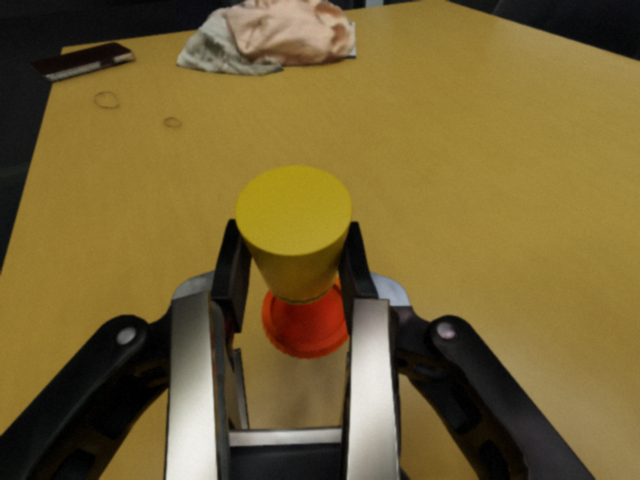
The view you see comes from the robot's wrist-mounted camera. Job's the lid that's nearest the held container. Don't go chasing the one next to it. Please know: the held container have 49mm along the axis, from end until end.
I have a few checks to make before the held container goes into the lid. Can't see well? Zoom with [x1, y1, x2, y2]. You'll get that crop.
[190, 130, 450, 390]
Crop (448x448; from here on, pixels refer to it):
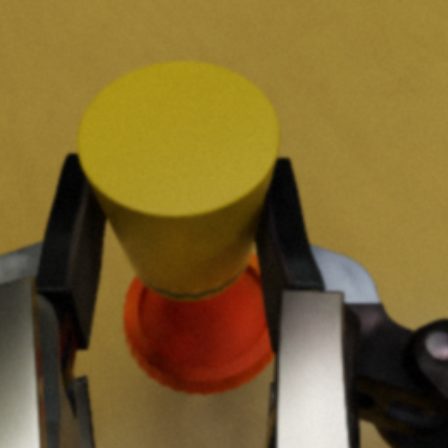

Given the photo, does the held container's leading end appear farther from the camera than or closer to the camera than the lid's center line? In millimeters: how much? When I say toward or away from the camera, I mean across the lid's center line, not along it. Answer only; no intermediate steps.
7.1 mm farther

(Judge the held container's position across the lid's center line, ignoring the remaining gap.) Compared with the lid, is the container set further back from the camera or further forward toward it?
Further back

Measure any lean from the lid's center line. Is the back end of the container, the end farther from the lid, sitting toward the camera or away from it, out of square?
Toward the camera

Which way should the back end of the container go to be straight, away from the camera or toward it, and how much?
Away from the camera, 7 degrees.

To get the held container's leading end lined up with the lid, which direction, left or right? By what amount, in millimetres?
2.5 mm right

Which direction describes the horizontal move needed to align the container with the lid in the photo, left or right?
Right
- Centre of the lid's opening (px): (203, 303)
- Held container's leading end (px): (190, 244)
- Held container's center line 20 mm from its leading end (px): (186, 206)
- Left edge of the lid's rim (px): (138, 309)
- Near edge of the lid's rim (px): (209, 365)
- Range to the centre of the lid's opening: 16.6 cm
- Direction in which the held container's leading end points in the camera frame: [0.00, 0.57, 0.82]
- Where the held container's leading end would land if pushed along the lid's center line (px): (193, 283)
